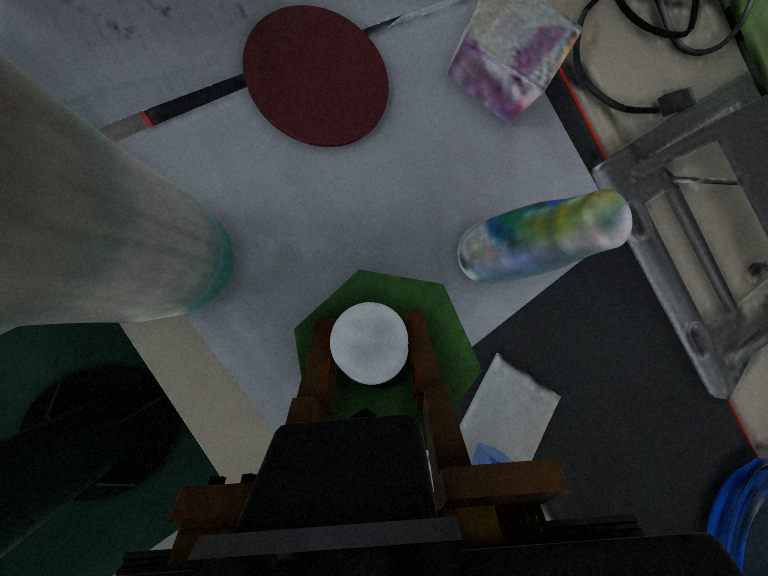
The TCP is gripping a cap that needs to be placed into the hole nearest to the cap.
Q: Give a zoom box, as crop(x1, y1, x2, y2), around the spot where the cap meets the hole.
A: crop(320, 280, 470, 430)
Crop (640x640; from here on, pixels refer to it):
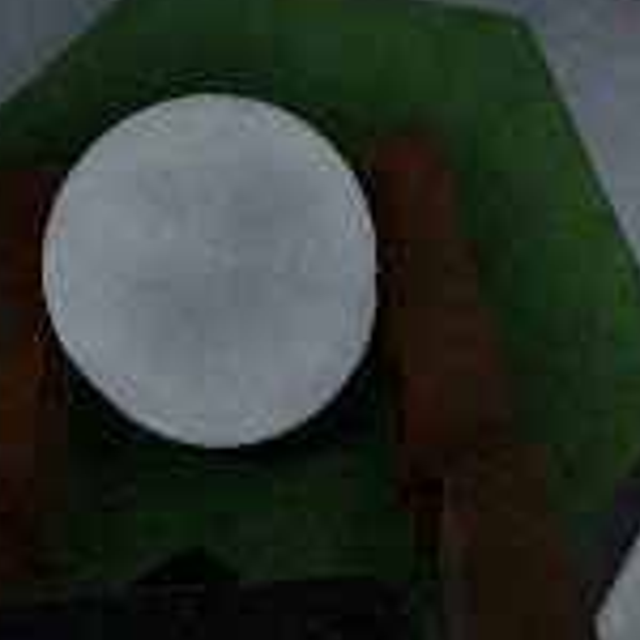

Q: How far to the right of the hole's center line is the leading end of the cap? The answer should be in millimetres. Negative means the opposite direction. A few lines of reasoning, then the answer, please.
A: Leading end at [222, 284], hole at [267, 291]
Gap along the axis ≈ 7.6 mm
Pushed straight in, it lands at [230, 302]
Its miss has a component of 37.5 px to the left
Scale that way ≈ 9.51 px/mm
Offset = 37.5 / 9.51 = 3.9 mm
Answer: -3.9

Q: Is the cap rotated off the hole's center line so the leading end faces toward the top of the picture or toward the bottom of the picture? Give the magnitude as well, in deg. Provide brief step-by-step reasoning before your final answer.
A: Leading end at [222, 284]
10 mm back along its center line: [212, 263]
If it were straight, that would be at [211, 255]
The difference has a component of 7.2 px toward the bottom of the picture
At about 10.75 px/mm, that's 7.2 / 10.75 = 0.7 mm
Its rear end leans asin(0.7 / 10) = 4° that way, so its leading end points toward the top of the picture
Answer: 4° up

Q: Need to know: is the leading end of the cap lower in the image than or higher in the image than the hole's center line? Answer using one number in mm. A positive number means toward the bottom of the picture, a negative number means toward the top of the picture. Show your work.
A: Leading end at [222, 284], hole at [267, 291]
Gap along the axis ≈ 7.6 mm
Pushed straight in, it lands at [230, 302]
Its miss has a component of 10.5 px toward the bottom of the picture
Scale that way ≈ 9.49 px/mm
Offset = 10.5 / 9.49 = 1.1 mm
Answer: 1.1

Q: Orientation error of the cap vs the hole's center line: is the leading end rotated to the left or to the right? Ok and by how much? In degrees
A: 1° left
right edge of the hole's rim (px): [431, 289]
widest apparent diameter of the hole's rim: 328 px
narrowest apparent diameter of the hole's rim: 320 px
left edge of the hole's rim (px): [106, 294]
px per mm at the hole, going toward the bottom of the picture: 9.5
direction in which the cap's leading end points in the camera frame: [0.05, 0.39, 0.92]
